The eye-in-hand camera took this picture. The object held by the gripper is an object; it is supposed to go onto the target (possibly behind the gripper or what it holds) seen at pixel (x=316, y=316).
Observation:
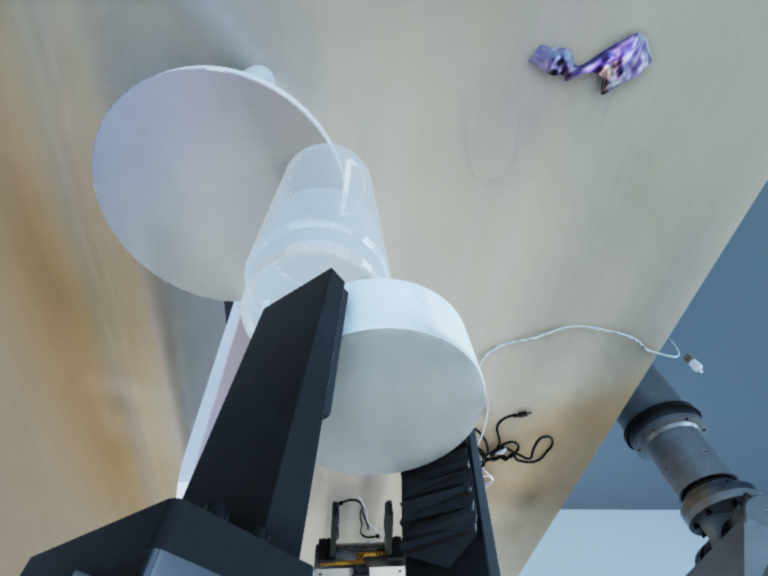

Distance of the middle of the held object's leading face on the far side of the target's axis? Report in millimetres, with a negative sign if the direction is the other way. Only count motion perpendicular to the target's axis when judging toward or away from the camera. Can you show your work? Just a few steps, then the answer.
Leading end at (375, 356), target at (316, 316)
Gap along the axis ≈ 32.8 mm
Pushed straight on, it lands at (371, 305)
Its miss has a component of 11.0 px nearer to the camera
Scale that way ≈ 1.85 px/mm
Offset = 11.0 / 1.85 = 5.9 mm
Final answer: -5.9
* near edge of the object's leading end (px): (380, 277)
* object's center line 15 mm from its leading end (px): (378, 386)
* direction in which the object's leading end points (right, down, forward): [-0.08, -0.54, 0.84]
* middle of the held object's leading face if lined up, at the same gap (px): (311, 368)
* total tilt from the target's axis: 1 degree
